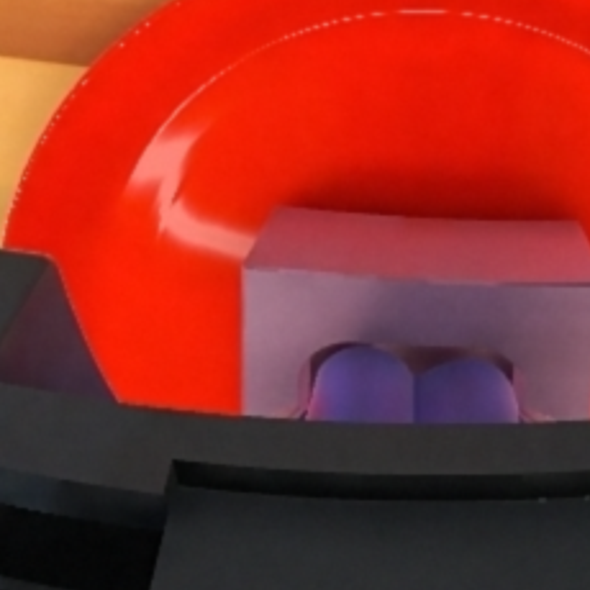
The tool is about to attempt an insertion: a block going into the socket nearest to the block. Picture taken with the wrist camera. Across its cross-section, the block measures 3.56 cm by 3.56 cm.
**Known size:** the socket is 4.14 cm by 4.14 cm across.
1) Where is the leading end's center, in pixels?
x=408, y=438

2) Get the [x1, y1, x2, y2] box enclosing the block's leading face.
[300, 338, 520, 525]

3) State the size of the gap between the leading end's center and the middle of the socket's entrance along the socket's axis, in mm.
2.8 mm

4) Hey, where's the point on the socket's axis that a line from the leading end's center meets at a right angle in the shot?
x=408, y=447

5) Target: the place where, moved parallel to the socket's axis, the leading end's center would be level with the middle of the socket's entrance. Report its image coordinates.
x=408, y=430

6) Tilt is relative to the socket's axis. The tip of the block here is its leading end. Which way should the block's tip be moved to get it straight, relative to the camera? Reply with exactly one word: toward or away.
toward

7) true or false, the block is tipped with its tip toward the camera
false

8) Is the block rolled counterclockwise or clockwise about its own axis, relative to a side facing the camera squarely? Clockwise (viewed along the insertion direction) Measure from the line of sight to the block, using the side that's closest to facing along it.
clockwise

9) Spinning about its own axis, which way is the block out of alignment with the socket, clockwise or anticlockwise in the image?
It's out clockwise.

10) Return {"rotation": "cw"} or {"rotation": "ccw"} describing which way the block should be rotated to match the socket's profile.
{"rotation": "ccw"}

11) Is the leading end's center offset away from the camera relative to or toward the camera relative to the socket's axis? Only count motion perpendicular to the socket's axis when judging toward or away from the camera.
toward
